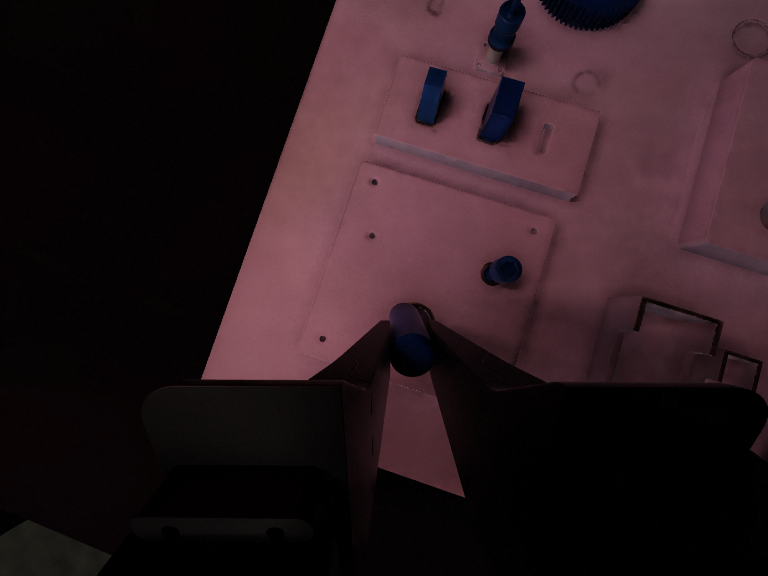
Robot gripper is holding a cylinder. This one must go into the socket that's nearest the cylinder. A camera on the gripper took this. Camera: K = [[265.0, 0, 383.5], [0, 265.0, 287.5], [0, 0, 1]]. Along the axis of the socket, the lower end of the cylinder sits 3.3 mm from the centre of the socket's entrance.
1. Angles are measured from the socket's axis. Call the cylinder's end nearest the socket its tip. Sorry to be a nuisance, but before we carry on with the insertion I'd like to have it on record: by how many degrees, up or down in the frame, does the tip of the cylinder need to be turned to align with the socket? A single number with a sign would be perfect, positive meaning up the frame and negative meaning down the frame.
-13°

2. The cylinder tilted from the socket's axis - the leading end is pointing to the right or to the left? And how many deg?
0 deg

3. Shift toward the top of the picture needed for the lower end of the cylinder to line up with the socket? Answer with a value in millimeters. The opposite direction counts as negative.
-4

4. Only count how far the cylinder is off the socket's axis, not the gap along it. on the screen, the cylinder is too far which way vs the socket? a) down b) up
b

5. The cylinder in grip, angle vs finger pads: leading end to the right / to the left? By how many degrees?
0 deg
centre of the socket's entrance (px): (414, 323)
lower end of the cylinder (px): (404, 317)
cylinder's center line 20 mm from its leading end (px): (406, 329)
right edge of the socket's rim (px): (432, 323)
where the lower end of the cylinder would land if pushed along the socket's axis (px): (403, 316)
